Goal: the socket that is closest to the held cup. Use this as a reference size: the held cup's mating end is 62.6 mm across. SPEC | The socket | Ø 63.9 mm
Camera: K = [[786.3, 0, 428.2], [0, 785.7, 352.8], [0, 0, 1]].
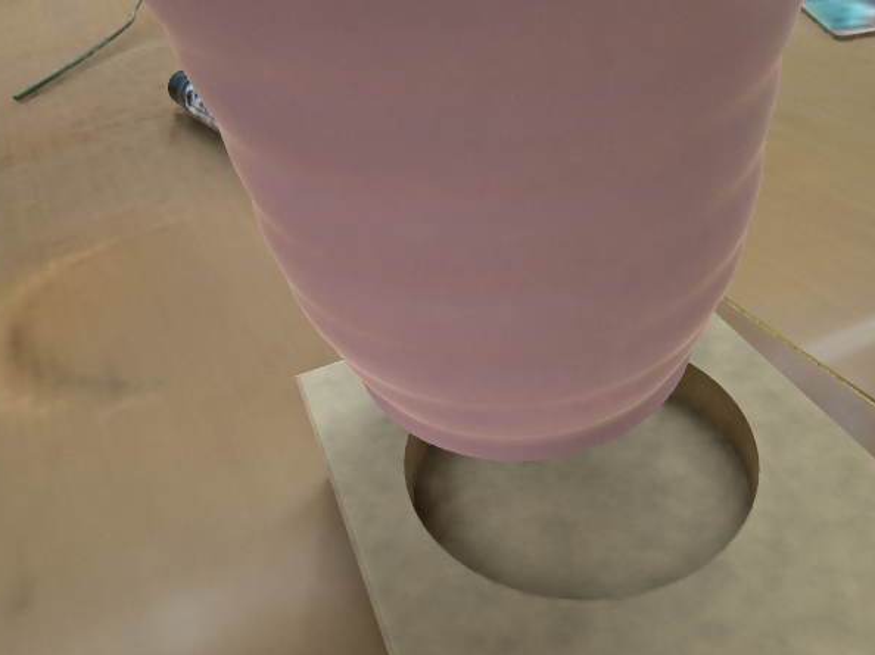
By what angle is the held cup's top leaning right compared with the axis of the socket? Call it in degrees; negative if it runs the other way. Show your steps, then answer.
Bottom at [518, 325]
50 mm back along its center line: [501, 69]
If it were straight, that would be at [494, 47]
The difference has a component of 7.7 px right
At about 7.46 px/mm, that's 7.7 / 7.46 = 1.0 mm
Its top leans asin(1.0 / 50) = 1° that way, so its bottom points left
Final answer: 1
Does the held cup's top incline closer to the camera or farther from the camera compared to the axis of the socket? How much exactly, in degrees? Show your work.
Bottom at [518, 325]
50 mm back along its center line: [501, 69]
If it were straight, that would be at [494, 47]
The difference has a component of 19.8 px closer to the camera
At about 2.84 px/mm, that's 19.8 / 2.84 = 7.0 mm
Its top leans asin(7.0 / 50) = 8° that way, so its bottom points farther from the camera
Final answer: 8° closer
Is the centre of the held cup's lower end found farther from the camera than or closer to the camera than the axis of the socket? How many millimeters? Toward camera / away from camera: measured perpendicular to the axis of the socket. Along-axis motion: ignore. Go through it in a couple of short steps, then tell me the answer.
Bottom at [518, 325], socket at [574, 445]
Gap along the axis ≈ 21.1 mm
Pushed straight in, it lands at [525, 407]
Its miss has a component of 40.3 px farther from the camera
Scale that way ≈ 3.83 px/mm
Offset = 40.3 / 3.83 = 10.5 mm
Final answer: 10.5 mm farther
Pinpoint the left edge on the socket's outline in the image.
[404, 452]
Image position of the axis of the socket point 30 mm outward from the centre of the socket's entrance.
[570, 320]
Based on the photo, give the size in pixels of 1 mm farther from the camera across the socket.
4.1
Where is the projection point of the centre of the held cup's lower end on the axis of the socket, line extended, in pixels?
[571, 361]
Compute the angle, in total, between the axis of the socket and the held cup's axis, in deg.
8
